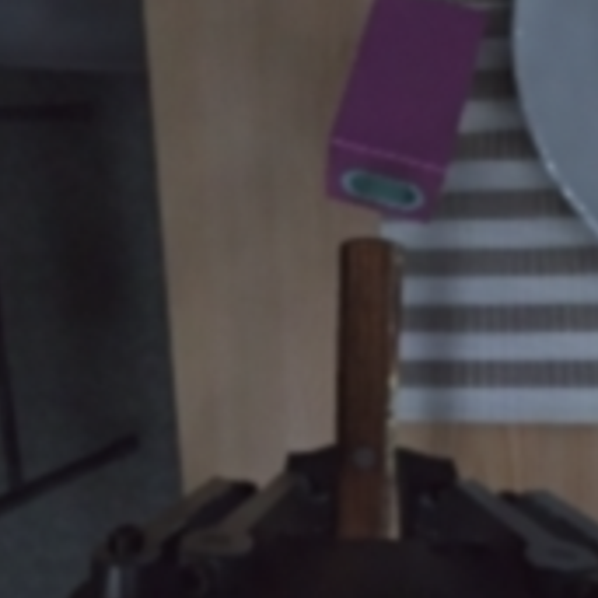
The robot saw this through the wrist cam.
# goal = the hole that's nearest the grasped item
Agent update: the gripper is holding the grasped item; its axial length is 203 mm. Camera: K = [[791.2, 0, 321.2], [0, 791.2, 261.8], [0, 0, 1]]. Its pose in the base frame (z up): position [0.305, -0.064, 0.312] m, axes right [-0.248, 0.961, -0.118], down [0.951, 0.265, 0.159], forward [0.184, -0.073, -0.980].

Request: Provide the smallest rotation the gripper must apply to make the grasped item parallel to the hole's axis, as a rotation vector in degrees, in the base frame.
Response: [7, -14, -11]

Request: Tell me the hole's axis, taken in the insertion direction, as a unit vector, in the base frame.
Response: [-0.85, 0.00, -0.52]

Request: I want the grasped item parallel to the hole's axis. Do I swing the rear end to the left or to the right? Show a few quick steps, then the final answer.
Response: Leading end at (372,238)
50 mm back along its center line: (365,409)
If it were straight, that would be at (326,399)
The difference has a component of 41.4 px to the right
At about 3.56 px/mm, that's 41.4 / 3.56 = 11.6 mm
Its rear end leans asin(11.6 / 50) = 13° that way, so its leading end points to the left
So: Left

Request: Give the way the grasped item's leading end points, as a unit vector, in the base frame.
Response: [-0.93, -0.23, -0.29]

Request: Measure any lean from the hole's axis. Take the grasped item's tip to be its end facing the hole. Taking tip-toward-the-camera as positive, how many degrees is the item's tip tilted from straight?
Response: 14 degrees

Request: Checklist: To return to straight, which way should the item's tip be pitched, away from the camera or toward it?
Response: The tip should be pitched 14° away from the camera.

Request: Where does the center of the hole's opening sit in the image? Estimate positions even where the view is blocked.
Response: (382,190)

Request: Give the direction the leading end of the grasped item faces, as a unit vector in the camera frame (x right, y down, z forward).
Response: [0.05, -0.99, 0.13]

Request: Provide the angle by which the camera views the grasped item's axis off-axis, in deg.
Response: 81

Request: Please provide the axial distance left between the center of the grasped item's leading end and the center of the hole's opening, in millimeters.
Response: 14.7

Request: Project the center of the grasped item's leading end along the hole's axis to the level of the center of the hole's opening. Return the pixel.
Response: (384,195)
